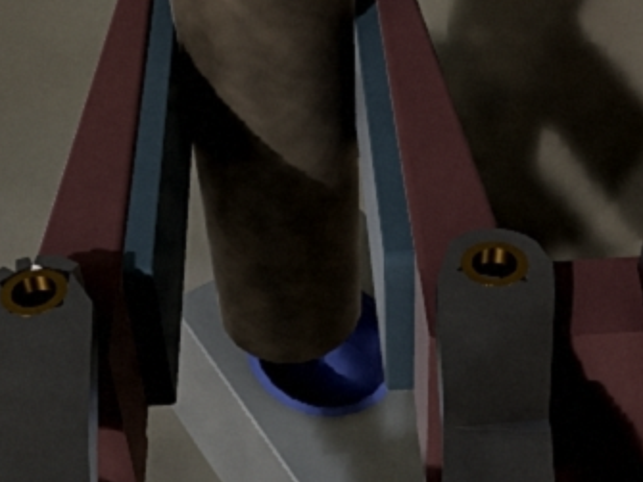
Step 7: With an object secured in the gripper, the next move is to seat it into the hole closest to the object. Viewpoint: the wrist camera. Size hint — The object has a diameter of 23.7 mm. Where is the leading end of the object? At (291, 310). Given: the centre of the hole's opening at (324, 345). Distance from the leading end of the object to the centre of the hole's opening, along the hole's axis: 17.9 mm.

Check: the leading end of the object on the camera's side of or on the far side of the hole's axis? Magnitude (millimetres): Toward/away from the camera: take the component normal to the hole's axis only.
6.0 mm to the camera's side

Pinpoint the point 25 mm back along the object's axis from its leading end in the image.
(282, 216)

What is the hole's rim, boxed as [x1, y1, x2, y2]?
[255, 287, 392, 406]

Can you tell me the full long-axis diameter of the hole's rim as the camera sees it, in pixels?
139

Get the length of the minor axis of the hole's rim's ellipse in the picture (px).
118

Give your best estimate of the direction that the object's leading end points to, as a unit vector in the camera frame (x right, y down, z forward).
[0.03, 0.62, 0.79]

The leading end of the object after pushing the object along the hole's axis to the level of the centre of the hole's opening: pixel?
(279, 362)

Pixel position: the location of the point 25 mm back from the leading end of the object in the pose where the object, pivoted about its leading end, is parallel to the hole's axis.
(311, 223)

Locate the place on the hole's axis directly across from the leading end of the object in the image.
(339, 292)
